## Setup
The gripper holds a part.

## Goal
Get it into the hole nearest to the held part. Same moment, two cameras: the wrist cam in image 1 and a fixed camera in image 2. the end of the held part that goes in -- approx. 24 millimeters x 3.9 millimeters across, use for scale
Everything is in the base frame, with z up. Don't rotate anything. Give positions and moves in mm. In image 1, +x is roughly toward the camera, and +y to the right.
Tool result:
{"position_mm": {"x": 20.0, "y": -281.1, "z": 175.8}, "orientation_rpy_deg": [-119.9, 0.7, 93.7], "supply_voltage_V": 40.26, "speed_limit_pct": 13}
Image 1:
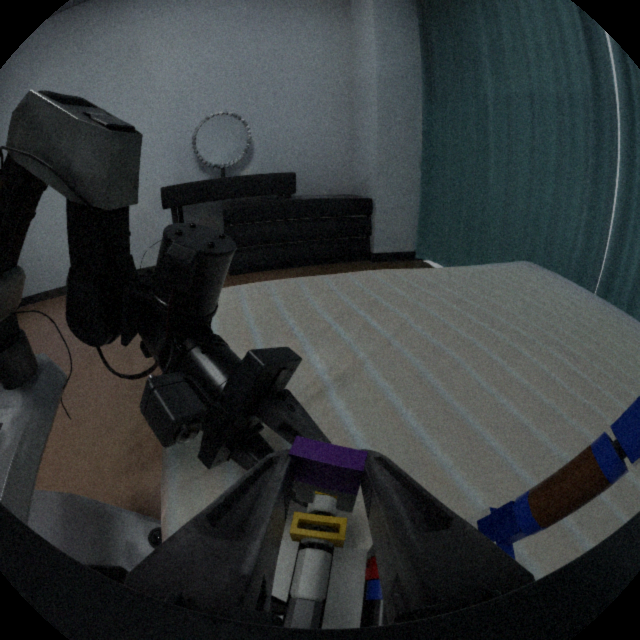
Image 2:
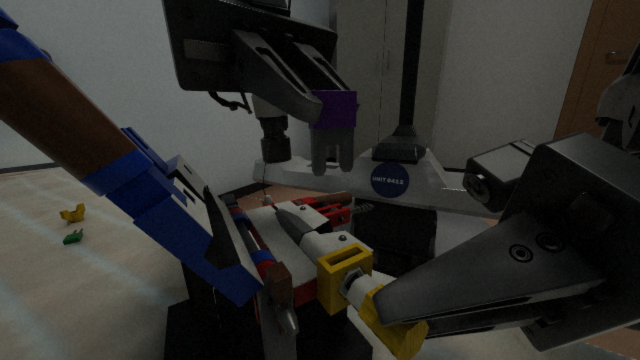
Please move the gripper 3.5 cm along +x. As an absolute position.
{"x": 55.0, "y": -281.1, "z": 175.8}
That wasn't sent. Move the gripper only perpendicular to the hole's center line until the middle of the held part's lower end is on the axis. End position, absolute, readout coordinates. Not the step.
{"x": 13.0, "y": -284.5, "z": 175.8}
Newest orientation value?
[-119.9, 0.7, 93.7]
